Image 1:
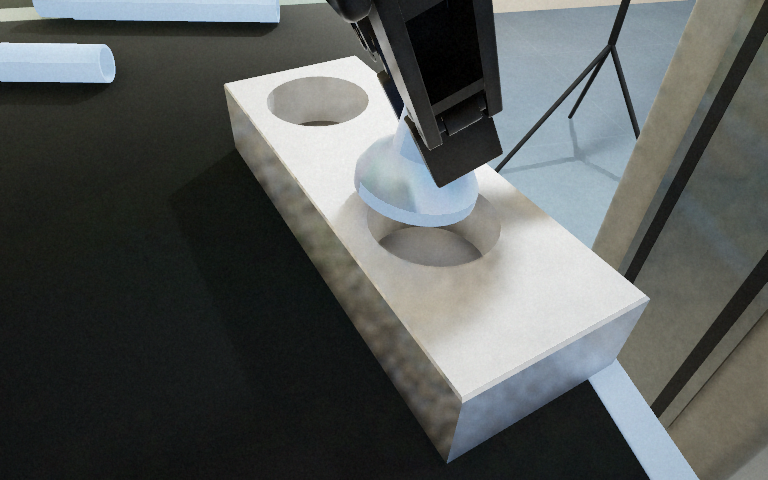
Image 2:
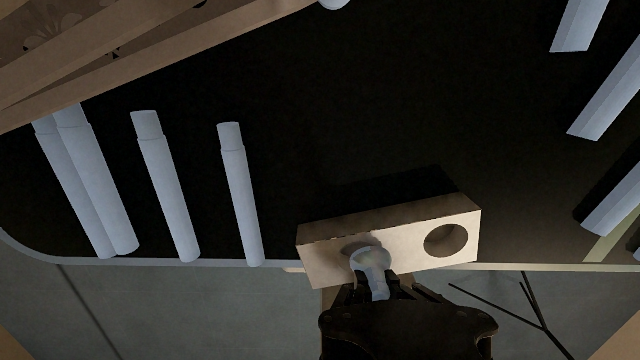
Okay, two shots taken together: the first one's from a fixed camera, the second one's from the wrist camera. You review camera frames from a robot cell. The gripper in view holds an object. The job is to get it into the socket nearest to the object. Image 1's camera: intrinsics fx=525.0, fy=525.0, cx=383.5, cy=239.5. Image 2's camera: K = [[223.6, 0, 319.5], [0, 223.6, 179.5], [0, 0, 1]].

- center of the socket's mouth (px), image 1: [433, 218]
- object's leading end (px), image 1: [414, 186]
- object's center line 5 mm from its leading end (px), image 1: [418, 172]
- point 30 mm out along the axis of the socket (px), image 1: [445, 124]
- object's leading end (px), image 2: [369, 259]
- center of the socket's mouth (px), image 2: [357, 257]
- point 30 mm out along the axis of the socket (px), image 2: [364, 287]
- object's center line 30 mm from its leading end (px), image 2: [377, 293]
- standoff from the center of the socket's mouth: 4.4 mm
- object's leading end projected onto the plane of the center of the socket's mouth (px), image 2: [368, 255]
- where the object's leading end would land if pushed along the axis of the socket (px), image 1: [413, 199]

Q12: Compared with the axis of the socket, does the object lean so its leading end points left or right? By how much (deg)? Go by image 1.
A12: left, 8 deg

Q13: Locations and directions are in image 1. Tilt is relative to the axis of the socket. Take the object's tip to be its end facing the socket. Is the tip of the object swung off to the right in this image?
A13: No.

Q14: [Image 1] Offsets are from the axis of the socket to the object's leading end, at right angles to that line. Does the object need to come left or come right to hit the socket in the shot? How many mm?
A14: Right, 6.2 mm

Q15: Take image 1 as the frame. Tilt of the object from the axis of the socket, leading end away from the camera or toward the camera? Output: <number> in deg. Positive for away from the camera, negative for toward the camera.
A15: -4

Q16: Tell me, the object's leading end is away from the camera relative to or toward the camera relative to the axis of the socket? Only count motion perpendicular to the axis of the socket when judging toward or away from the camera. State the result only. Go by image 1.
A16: away

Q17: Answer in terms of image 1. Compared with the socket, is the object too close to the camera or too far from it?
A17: Too far

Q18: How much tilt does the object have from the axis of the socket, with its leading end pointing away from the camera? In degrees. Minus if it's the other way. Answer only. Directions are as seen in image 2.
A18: -8

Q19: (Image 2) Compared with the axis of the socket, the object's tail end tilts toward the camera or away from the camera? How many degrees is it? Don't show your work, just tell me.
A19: away, 8 deg

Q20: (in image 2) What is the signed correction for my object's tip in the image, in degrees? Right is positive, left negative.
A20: -2°

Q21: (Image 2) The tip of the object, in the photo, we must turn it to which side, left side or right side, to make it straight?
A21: left

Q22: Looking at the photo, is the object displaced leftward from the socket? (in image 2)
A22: No

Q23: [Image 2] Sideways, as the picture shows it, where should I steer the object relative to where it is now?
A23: Further left
